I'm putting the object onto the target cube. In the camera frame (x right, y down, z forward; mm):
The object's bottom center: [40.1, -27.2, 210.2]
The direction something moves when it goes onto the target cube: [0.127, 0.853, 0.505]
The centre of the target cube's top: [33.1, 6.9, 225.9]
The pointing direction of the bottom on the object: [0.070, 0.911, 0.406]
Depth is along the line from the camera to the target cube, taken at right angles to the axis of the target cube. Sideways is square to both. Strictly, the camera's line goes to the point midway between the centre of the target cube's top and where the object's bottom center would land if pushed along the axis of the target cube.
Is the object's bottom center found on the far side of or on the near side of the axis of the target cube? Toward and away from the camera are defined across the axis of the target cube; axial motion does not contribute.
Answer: Far side
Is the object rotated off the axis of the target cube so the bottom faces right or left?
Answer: Left
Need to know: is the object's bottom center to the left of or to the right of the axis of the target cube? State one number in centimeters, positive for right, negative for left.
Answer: 1.11
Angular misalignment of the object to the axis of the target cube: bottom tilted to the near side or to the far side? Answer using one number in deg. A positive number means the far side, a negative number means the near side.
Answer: -7.0
